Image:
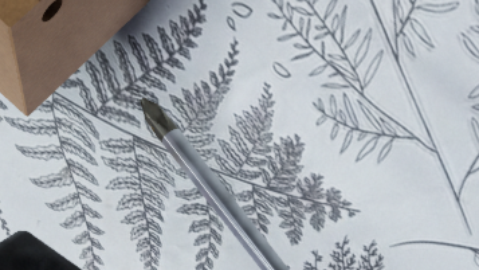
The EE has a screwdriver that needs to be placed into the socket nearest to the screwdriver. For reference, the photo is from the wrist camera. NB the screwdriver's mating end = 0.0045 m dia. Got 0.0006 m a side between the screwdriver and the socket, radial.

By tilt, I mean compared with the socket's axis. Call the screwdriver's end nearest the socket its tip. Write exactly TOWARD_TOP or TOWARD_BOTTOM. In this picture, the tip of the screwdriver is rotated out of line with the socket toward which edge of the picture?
TOWARD_TOP
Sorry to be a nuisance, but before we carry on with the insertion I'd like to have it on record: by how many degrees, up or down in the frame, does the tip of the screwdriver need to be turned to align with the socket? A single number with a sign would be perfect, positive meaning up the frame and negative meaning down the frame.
-8°
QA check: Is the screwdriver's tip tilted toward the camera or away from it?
The tip is tilted 17° away from the camera.
